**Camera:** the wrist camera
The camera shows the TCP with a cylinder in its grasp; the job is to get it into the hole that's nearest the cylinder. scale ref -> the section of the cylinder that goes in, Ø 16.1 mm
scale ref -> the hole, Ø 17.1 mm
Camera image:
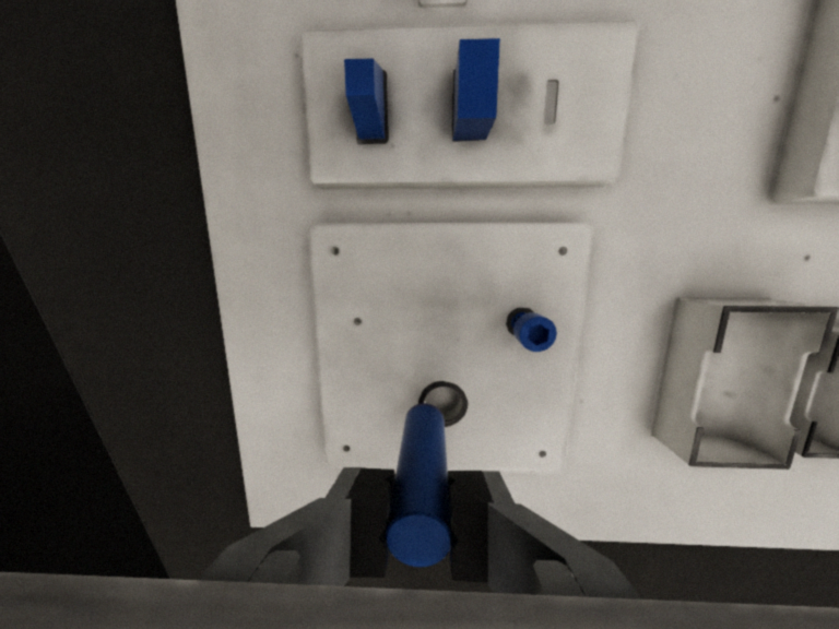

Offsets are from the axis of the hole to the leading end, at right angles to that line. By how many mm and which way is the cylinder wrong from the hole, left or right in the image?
8.0 mm left
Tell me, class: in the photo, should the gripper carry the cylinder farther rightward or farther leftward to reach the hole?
It should carry it farther rightward.
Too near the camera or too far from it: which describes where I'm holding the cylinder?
Too far from it.
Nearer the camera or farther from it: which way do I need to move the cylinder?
Nearer the camera.
